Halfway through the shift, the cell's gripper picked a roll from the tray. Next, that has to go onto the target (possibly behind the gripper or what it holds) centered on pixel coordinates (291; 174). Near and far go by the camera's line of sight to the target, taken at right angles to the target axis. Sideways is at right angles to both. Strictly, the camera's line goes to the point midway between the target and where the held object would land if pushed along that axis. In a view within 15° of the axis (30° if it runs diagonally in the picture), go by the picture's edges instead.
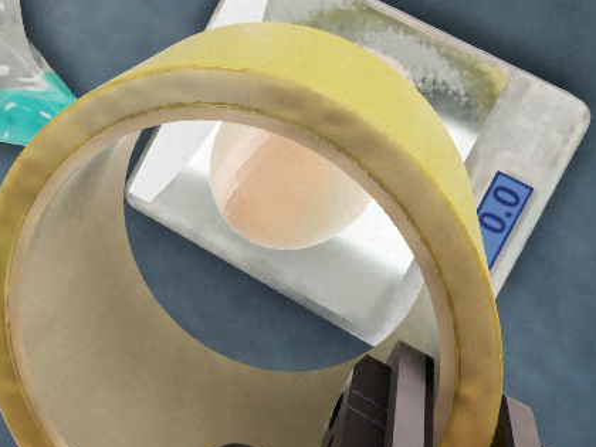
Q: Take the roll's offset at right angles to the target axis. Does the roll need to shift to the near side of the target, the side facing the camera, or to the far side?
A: near
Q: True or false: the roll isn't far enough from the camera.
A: False
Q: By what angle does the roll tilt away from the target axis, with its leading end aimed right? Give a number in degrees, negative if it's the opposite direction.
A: 0.5
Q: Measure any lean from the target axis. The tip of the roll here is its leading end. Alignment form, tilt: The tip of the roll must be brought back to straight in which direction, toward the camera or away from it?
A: The tip must be brought back 5.6° away from the camera.
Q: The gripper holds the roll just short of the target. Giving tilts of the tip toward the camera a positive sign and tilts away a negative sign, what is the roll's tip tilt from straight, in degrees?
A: +5.6°
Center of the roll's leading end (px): [270, 217]
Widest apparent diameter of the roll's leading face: 408 px
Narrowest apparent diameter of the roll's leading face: 369 px
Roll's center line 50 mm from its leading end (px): [218, 328]
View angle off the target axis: 17.1°
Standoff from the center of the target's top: 10 mm
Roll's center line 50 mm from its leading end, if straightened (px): [230, 307]
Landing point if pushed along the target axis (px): [276, 204]
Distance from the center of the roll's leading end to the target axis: 9 mm
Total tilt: 5.6°
